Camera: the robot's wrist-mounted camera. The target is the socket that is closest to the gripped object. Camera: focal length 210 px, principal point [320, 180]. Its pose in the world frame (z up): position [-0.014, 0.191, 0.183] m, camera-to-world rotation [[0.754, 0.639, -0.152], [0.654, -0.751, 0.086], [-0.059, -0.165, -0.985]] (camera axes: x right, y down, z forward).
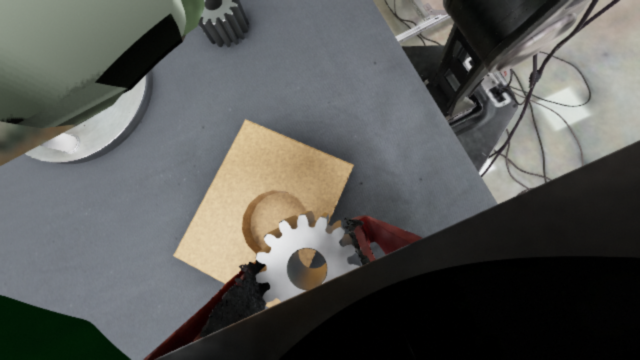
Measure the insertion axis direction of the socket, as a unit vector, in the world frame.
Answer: [0.00, 0.00, -1.00]

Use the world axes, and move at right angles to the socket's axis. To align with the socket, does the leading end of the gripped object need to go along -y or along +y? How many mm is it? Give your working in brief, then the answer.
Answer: Move right ≈ -29.1 mm, along [0.76, 0.66, 0.00]
Move toward the bottom of the picture ≈ -12.9 mm, along [0.66, -0.76, 0.00]
y: -29.1 × 0.66 + -12.9 × -0.76 = -9.4 mm
Answer: 9.4 mm -y

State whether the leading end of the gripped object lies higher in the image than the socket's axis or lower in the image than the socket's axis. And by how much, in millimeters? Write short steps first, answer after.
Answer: Leading end at [313, 252], socket at [275, 223]
Gap along the axis ≈ 32.1 mm
Pushed straight in, it lands at [318, 244]
Its miss has a component of 19.9 px toward the bottom of the picture
Scale that way ≈ 1.54 px/mm
Offset = 19.9 / 1.54 = 12.9 mm
Answer: 12.9 mm lower

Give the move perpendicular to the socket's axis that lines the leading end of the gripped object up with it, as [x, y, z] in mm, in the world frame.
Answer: [-30.5, -9.3, 0.0]

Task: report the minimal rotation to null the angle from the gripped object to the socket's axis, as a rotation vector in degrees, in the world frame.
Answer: [-4, -2, 0]
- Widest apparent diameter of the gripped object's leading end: 85 px
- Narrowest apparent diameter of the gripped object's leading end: 82 px
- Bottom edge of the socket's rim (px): [273, 259]
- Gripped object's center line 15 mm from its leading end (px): [310, 261]
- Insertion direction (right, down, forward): [0.06, 0.16, 0.98]
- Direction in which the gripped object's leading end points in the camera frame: [0.07, 0.09, 0.99]
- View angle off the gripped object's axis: 15°
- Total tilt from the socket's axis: 4°
